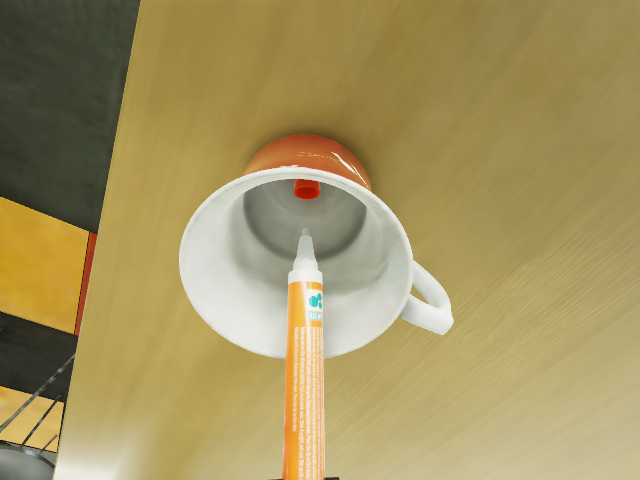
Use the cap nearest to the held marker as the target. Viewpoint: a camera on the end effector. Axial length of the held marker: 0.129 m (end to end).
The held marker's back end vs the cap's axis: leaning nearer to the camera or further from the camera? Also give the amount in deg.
1.9 deg nearer
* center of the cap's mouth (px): [307, 192]
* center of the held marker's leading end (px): [305, 228]
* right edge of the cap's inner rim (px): [318, 193]
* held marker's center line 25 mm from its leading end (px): [305, 274]
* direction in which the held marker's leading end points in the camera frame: [-0.01, -0.92, 0.40]
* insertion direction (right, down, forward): [0.00, -0.93, 0.37]
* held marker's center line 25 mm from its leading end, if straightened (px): [304, 275]
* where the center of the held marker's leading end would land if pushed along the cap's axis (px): [306, 190]
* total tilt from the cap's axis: 1.9 deg
